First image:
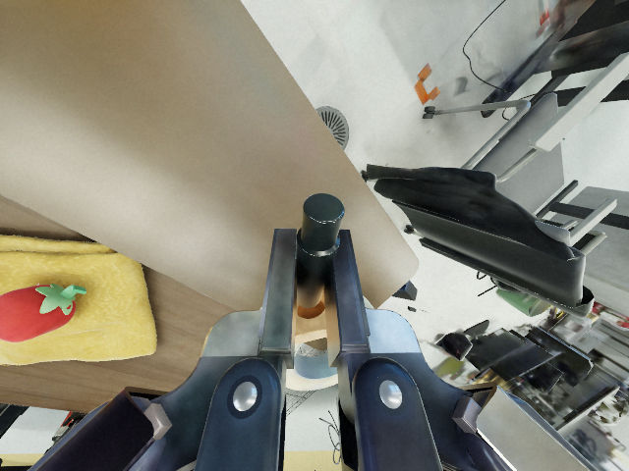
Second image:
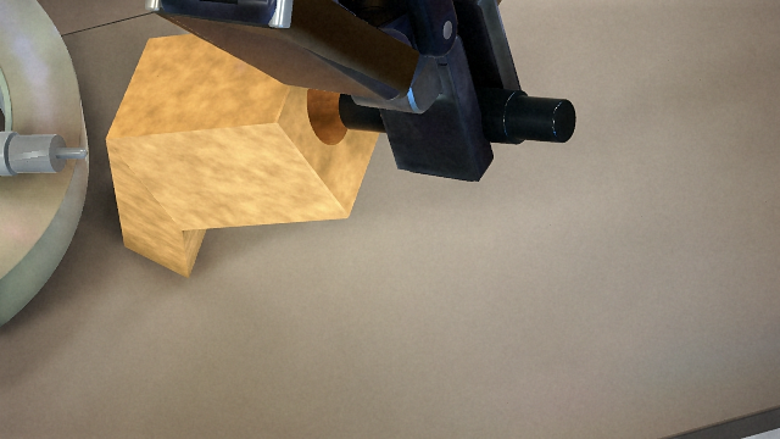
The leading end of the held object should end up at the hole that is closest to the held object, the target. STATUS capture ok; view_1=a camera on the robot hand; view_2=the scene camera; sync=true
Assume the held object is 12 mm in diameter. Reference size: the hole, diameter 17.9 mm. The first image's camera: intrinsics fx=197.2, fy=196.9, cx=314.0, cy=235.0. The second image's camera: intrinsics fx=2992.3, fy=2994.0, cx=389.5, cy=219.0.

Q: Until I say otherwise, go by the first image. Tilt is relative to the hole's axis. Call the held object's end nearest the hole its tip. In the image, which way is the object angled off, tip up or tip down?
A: Tip down

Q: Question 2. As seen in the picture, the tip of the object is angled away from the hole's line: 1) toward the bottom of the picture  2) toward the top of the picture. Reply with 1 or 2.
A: 1

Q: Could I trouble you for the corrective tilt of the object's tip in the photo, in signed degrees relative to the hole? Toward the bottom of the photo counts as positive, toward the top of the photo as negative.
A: -5°

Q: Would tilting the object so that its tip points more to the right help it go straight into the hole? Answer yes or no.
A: yes
